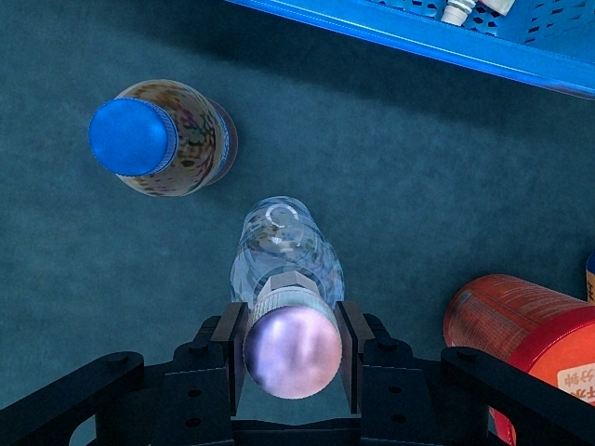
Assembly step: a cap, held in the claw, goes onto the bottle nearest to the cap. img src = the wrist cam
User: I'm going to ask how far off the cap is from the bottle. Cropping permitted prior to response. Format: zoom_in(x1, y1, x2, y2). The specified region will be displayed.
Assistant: zoom_in(200, 240, 370, 410)
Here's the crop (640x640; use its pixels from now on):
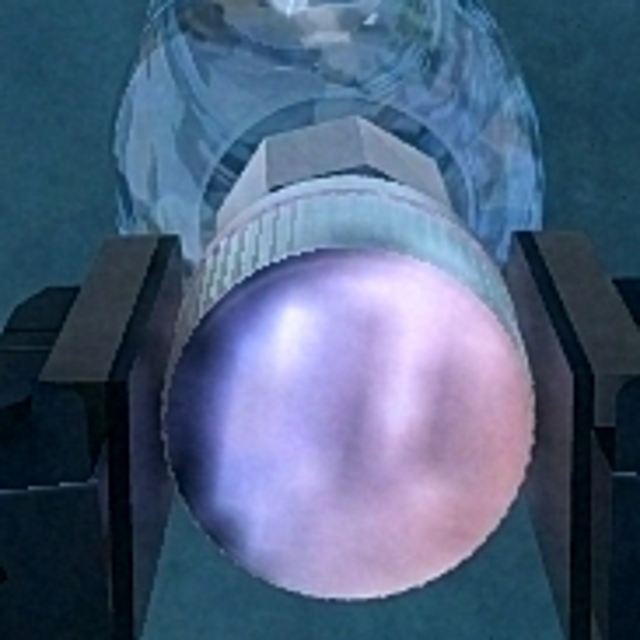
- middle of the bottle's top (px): (345, 290)
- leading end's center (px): (347, 340)
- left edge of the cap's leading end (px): (179, 363)
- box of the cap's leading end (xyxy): [179, 176, 514, 501]
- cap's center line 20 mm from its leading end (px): (348, 426)
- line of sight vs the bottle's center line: 23°
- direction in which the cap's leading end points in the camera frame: [-0.02, -0.10, 0.99]
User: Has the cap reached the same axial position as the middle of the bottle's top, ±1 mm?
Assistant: no
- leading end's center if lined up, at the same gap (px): (351, 331)
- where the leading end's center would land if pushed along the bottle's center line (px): (341, 298)
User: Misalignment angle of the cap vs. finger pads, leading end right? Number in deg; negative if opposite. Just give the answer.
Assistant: 0
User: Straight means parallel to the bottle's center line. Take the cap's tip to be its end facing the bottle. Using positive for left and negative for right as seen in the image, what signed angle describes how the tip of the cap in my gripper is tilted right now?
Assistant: -2°
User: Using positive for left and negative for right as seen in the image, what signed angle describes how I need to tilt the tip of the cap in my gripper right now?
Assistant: 2°
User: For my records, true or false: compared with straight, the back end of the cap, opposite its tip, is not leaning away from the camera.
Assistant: True
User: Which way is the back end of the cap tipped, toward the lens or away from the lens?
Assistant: Toward the lens
